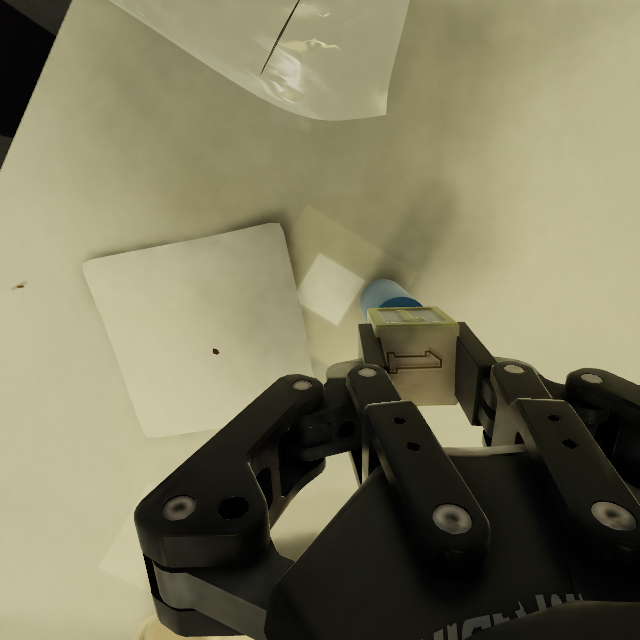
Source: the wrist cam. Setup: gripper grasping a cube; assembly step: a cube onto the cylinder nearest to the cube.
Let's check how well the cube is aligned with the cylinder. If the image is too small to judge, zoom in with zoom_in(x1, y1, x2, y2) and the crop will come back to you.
zoom_in(330, 280, 490, 440)
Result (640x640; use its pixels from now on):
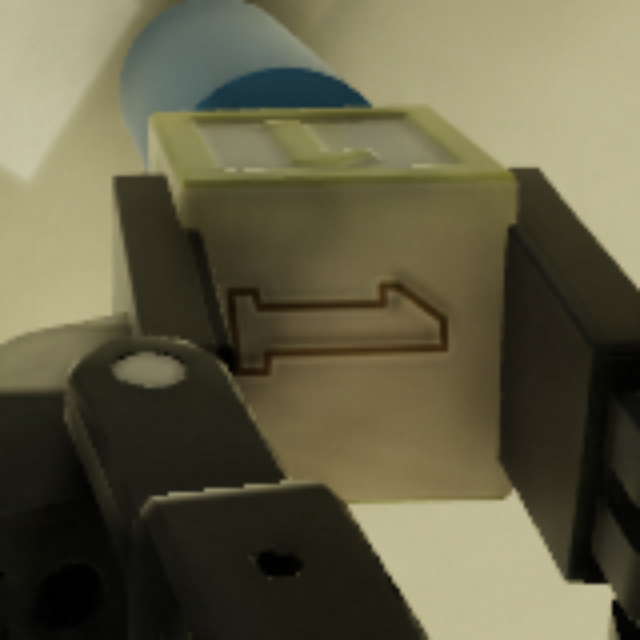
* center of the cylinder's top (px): [282, 183]
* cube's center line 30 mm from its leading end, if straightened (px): [356, 348]
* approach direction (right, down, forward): [-0.01, -0.24, 0.97]
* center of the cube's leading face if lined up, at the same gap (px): [342, 264]
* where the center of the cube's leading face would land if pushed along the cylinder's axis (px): [238, 171]
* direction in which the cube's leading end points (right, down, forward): [0.01, -0.21, 0.98]

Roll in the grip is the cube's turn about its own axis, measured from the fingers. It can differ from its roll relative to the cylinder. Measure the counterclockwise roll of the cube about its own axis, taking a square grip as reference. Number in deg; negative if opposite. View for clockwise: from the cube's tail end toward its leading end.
1
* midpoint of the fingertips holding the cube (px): [315, 270]

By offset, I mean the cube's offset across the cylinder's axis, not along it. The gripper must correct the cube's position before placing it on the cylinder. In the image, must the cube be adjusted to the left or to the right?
To the right
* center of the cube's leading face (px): [291, 249]

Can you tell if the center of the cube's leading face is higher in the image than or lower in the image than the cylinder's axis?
higher

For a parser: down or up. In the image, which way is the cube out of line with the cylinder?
up
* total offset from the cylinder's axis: 0.57 cm
